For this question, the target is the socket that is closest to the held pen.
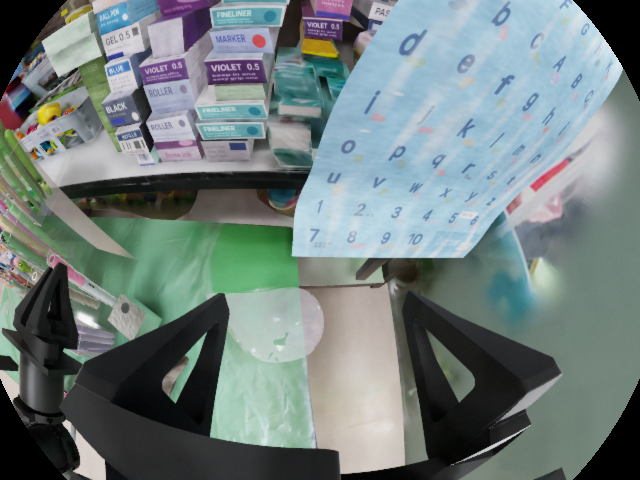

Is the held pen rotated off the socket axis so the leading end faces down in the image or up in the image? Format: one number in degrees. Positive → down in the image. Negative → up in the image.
+5.3
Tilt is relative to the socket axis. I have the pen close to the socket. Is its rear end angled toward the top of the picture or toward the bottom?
Top
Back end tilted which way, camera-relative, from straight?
Toward the camera.
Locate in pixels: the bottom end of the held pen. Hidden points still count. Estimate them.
x=113, y=302
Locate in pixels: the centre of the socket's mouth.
x=125, y=307
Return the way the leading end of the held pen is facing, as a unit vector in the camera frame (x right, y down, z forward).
[-0.20, 0.50, 0.84]
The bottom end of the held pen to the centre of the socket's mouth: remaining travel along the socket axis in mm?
Unclear at this size: probably 26 to 69 mm. A closer look would help.
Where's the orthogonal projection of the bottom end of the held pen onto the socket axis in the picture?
x=113, y=303
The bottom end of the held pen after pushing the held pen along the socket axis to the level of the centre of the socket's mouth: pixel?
x=125, y=306
